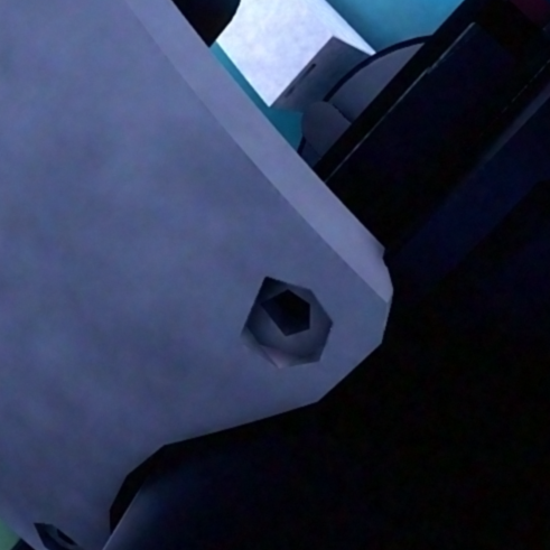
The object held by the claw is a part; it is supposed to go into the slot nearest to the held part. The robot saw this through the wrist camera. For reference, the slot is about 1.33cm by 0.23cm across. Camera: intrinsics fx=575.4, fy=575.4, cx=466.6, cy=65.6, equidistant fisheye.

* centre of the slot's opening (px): (299, 81)
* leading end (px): (308, 108)
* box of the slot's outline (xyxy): [282, 63, 316, 98]
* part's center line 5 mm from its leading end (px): (318, 120)
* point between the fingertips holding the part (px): (435, 244)
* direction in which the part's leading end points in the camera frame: [-0.69, -0.64, 0.33]
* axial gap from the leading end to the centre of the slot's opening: 7 mm
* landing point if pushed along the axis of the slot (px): (292, 90)
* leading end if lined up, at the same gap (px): (315, 99)

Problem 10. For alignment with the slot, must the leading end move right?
yes

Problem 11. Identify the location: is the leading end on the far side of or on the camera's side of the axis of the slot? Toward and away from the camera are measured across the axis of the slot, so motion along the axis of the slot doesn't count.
far side

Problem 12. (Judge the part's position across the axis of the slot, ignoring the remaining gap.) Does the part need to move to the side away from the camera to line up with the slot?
No

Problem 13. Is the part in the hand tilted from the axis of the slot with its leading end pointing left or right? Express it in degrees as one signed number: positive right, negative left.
0
